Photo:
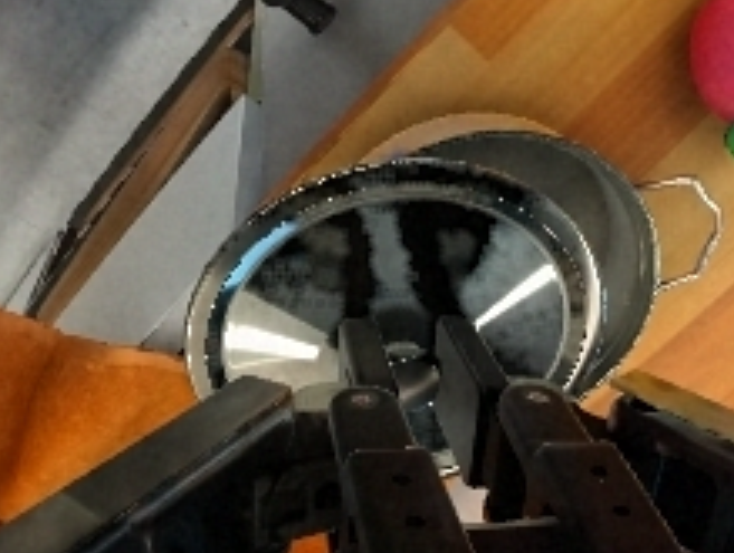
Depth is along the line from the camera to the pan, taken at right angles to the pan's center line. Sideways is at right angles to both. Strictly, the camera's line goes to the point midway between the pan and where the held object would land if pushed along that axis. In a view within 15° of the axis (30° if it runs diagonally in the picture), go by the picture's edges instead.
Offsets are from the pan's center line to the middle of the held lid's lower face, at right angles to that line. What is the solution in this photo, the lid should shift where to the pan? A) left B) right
B
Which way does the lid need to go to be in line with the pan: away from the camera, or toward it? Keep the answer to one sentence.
It needs to go away from the camera.
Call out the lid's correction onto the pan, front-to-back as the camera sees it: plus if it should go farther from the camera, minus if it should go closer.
+14 mm
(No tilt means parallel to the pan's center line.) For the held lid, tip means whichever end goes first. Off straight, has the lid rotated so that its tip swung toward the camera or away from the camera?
Toward the camera
